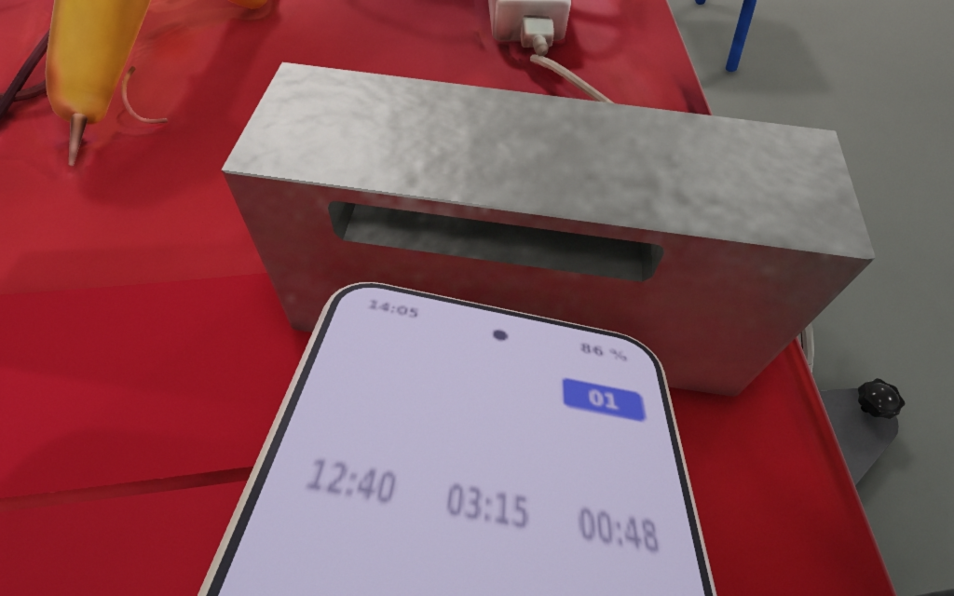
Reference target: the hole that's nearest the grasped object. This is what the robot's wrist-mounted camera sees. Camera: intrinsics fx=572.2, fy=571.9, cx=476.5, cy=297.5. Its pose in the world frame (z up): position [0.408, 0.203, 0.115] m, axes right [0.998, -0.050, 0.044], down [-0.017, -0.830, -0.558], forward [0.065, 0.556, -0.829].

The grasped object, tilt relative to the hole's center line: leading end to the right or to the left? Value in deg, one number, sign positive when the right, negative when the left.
-2

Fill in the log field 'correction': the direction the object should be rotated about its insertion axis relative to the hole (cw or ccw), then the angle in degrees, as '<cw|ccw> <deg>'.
ccw 8

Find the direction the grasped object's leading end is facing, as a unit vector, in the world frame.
[0.14, 0.95, -0.28]

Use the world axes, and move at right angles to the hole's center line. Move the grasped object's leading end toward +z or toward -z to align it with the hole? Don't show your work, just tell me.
+z

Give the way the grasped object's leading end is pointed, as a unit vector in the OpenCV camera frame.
[0.08, -0.64, 0.77]

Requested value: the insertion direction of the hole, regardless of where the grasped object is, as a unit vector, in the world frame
[0.19, 0.98, 0.00]

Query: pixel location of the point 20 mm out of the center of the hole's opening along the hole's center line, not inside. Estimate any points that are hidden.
(481, 307)

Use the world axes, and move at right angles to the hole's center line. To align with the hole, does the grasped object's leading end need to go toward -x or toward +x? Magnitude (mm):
-x, 4.0 mm

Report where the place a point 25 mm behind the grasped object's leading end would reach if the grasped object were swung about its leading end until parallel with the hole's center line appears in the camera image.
(483, 414)

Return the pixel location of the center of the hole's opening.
(492, 242)

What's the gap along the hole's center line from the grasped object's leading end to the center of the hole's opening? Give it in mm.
19.1 mm

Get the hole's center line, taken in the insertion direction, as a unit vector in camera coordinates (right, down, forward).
[0.14, -0.82, 0.56]

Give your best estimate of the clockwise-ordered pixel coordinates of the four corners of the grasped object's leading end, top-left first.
(360, 276), (638, 334), (624, 360), (357, 305)

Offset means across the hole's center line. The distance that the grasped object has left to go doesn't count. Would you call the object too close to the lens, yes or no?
No

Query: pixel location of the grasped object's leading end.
(497, 319)

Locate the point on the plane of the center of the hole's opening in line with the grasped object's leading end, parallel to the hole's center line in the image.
(506, 259)

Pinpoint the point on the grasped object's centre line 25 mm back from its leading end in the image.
(491, 398)

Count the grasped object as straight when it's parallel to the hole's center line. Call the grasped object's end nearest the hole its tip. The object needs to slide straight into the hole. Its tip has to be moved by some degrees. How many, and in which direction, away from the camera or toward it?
16 degrees, toward the camera.

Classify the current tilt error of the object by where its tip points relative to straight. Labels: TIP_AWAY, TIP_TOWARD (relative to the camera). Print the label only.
TIP_AWAY

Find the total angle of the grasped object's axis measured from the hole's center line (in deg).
16°
